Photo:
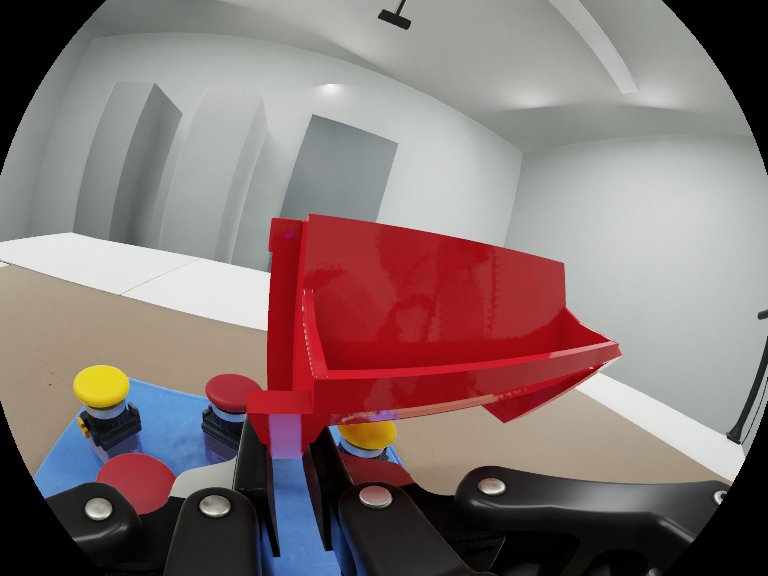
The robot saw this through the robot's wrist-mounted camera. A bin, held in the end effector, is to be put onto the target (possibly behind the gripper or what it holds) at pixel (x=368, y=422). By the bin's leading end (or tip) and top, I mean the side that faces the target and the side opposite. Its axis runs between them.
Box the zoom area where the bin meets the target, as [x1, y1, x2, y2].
[230, 160, 620, 550]
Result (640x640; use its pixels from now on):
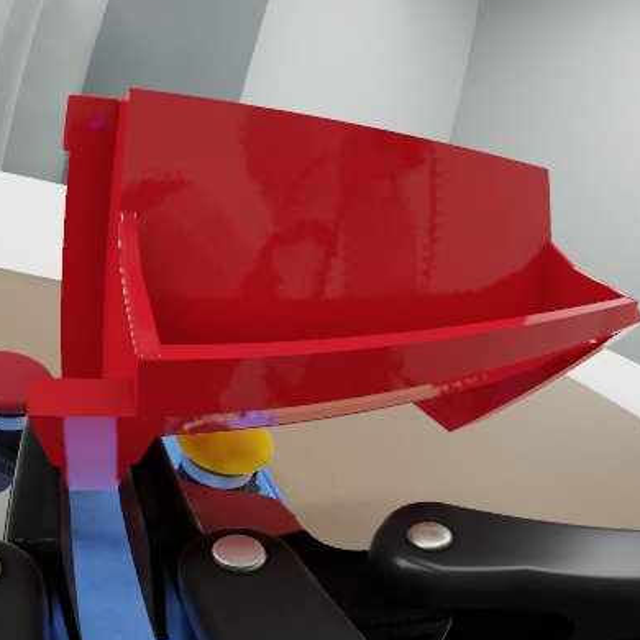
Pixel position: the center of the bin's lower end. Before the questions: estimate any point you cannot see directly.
(224, 343)
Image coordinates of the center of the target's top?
(227, 431)
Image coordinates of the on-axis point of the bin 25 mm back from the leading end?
(232, 277)
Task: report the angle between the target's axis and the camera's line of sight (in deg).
55
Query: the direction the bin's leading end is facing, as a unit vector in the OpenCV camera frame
[-0.13, 0.98, 0.13]
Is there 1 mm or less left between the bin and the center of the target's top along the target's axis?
No
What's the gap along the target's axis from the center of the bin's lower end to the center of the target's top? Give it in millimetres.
37.5 mm
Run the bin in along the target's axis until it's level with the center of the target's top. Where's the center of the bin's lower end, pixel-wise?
(201, 424)
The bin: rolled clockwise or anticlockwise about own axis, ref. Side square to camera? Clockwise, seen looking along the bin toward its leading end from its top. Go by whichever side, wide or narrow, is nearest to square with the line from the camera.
Anticlockwise
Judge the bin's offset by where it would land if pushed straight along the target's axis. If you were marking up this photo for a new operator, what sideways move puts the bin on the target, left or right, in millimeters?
Right, 10.3 mm
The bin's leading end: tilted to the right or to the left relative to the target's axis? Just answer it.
Right
